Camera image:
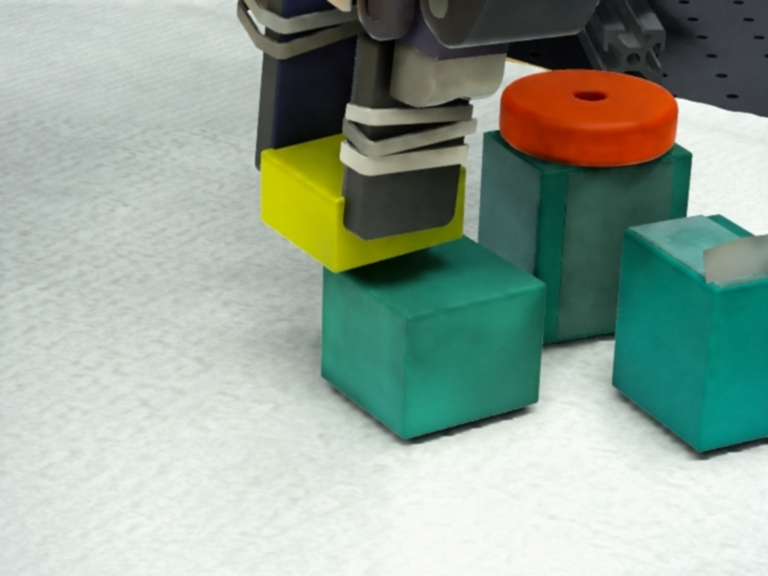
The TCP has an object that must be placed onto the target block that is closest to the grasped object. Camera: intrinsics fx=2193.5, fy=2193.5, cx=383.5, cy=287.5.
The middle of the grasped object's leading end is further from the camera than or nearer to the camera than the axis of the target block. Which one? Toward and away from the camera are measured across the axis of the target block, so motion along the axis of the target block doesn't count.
further

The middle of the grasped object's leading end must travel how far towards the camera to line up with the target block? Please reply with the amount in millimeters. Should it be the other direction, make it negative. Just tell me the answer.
+4

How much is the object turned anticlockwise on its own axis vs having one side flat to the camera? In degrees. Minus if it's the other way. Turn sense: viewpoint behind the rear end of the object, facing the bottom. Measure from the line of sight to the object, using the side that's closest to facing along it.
+34.3

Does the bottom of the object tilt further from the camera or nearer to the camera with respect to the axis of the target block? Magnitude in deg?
3.5° further

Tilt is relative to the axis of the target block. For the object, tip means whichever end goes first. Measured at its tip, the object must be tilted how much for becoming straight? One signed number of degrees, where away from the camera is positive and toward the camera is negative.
-3.5°

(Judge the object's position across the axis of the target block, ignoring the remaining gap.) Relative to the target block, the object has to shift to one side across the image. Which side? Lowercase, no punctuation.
right

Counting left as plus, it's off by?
14 mm

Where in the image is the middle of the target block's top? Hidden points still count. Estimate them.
(433, 270)

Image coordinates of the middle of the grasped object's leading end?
(361, 230)

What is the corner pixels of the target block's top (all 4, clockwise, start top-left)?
(320, 257), (457, 228), (549, 283), (408, 316)

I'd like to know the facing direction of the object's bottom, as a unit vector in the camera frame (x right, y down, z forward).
[-0.03, 0.89, 0.46]

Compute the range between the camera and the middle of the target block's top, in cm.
41.8 cm

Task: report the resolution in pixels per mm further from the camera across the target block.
2.1

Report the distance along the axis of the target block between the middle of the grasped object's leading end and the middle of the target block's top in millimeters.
6 mm

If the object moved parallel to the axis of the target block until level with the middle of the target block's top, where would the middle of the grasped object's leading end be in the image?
(360, 258)
